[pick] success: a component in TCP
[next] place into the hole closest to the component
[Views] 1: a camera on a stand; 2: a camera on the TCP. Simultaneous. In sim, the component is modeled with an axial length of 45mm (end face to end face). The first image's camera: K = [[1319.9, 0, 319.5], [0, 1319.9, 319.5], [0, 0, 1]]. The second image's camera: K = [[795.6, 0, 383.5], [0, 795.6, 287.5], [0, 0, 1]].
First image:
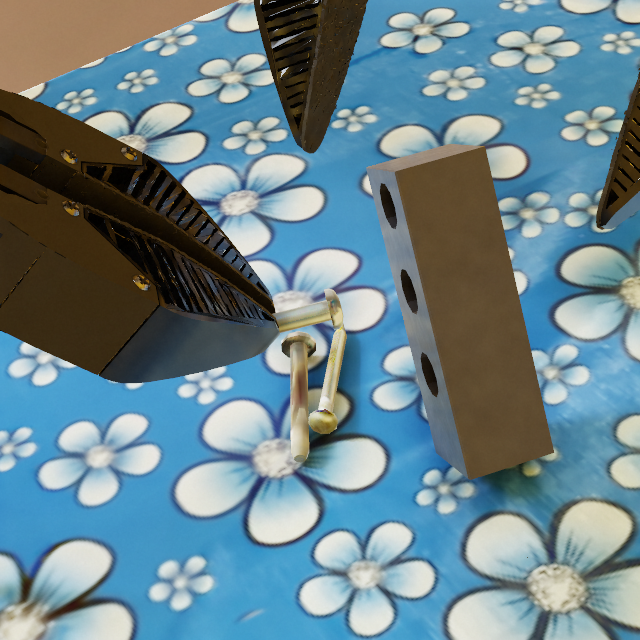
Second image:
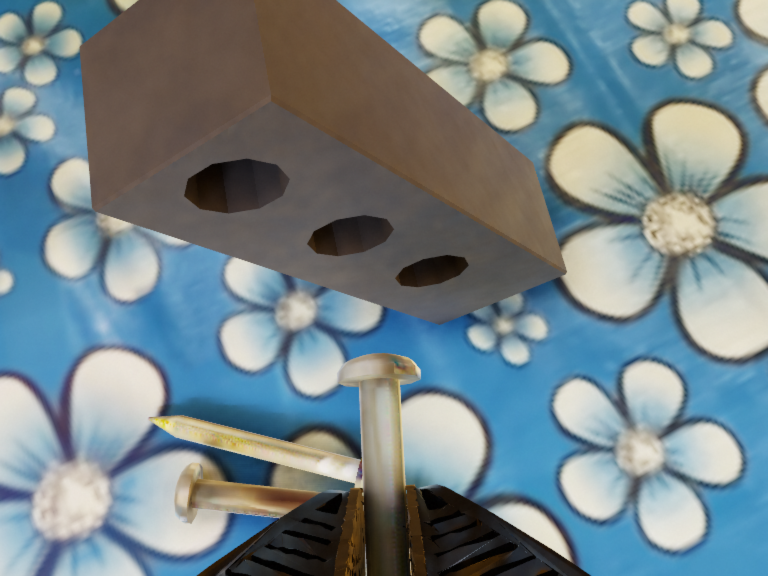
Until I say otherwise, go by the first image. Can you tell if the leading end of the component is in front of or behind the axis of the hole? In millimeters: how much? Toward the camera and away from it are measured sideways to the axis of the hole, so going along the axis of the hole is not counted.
In front, 2 mm
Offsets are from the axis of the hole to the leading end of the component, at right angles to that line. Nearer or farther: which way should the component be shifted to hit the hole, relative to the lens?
Farther
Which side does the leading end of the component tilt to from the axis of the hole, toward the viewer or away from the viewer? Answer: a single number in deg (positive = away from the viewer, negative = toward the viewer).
-10
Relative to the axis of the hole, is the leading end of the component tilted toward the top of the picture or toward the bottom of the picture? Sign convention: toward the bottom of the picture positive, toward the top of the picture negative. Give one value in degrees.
+2
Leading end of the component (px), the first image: [341, 306]
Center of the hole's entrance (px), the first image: [409, 291]
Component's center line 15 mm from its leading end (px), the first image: [288, 320]
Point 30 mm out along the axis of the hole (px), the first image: [306, 322]
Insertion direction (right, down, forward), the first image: [0.94, -0.28, 0.17]
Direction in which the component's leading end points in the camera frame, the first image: [0.97, -0.25, 0.00]
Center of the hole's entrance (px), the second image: [350, 236]
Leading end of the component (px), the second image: [378, 356]
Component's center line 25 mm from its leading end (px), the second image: [387, 544]
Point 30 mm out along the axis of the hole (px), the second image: [391, 430]
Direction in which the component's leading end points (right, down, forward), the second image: [-0.05, -0.96, 0.28]
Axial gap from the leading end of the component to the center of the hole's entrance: 20 mm
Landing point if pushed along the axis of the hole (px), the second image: [351, 230]
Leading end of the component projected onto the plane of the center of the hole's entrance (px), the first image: [409, 286]
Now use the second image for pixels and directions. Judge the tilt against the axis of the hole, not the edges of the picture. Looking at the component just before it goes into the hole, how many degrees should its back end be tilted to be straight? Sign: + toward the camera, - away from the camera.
+5°
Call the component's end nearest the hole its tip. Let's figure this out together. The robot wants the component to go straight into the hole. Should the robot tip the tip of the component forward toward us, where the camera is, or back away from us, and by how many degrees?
Back away from us, 5 degrees.
